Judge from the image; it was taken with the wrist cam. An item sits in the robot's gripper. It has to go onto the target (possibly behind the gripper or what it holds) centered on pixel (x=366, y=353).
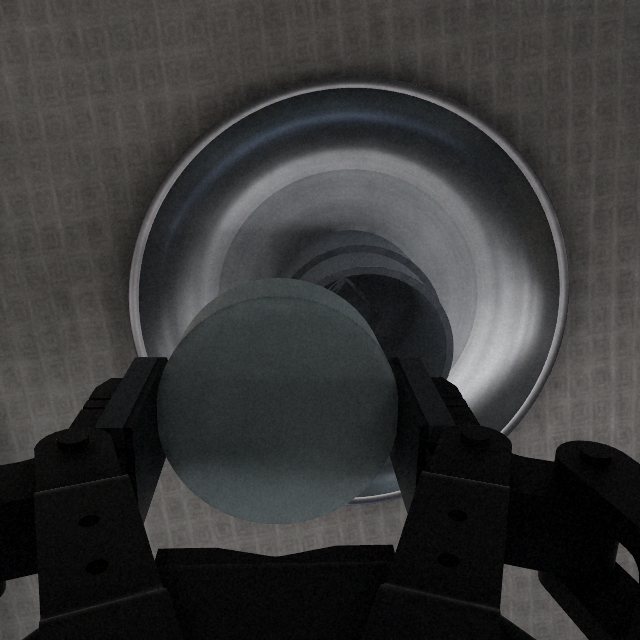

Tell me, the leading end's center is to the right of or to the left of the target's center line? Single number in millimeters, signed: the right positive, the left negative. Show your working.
Leading end at [279, 382], target at [366, 353]
Gap along the axis ≈ 8.7 mm
Pushed straight on, it lands at [279, 370]
Its miss has a component of 88.2 px to the left
Scale that way ≈ 3.92 px/mm
Offset = 88.2 / 3.92 = 22.5 mm
Answer: -22.5
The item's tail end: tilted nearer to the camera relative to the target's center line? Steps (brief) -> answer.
Leading end at [279, 382]
20 mm back along its center line: [278, 413]
If it were straight, that would be at [278, 415]
The difference has a component of 2.5 px nearer to the camera
At about 4.34 px/mm, that's 2.5 / 4.34 = 0.6 mm
Its tail end leans asin(0.6 / 20) = 2° that way, so its leading end points further from the camera
Answer: Yes
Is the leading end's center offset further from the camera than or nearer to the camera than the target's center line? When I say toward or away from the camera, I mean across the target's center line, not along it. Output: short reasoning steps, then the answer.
Leading end at [279, 382], target at [366, 353]
Gap along the axis ≈ 8.7 mm
Pushed straight on, it lands at [279, 370]
Its miss has a component of 3.6 px further from the camera
Scale that way ≈ 3.7 px/mm
Offset = 3.6 / 3.7 = 1.0 mm
Answer: Further
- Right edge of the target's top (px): [454, 339]
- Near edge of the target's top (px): [354, 267]
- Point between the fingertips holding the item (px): [279, 401]
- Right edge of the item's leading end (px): [384, 365]
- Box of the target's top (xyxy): [279, 268, 451, 432]
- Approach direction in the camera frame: [-0.05, -0.27, 0.96]
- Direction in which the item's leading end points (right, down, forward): [-0.05, -0.24, 0.97]
